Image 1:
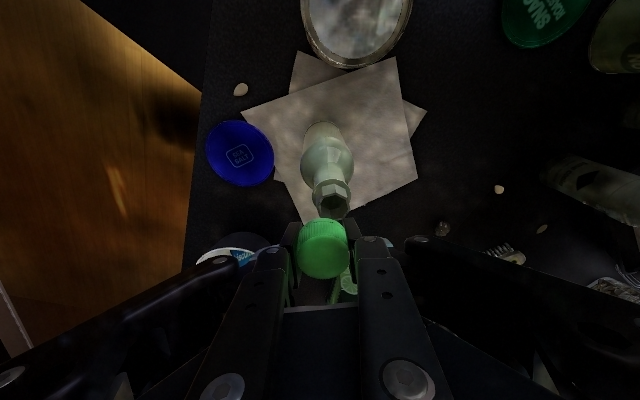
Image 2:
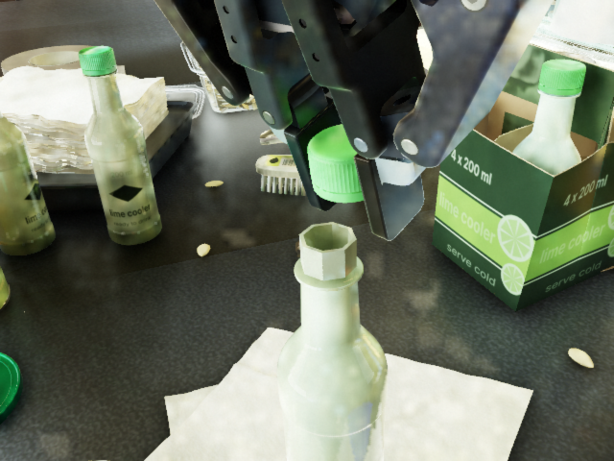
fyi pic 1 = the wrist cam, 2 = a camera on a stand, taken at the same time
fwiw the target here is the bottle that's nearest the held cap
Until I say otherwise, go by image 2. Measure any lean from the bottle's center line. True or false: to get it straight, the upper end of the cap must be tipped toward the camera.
False
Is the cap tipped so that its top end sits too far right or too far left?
left
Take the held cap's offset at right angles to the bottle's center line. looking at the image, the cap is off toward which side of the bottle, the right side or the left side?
the right side
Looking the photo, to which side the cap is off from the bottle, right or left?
Right
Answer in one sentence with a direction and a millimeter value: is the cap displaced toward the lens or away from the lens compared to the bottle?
It is displaced 1.8 mm toward the lens.
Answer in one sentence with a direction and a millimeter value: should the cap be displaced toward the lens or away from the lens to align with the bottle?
It should be displaced 1.8 mm away from the lens.
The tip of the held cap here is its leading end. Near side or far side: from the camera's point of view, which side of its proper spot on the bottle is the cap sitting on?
Near side
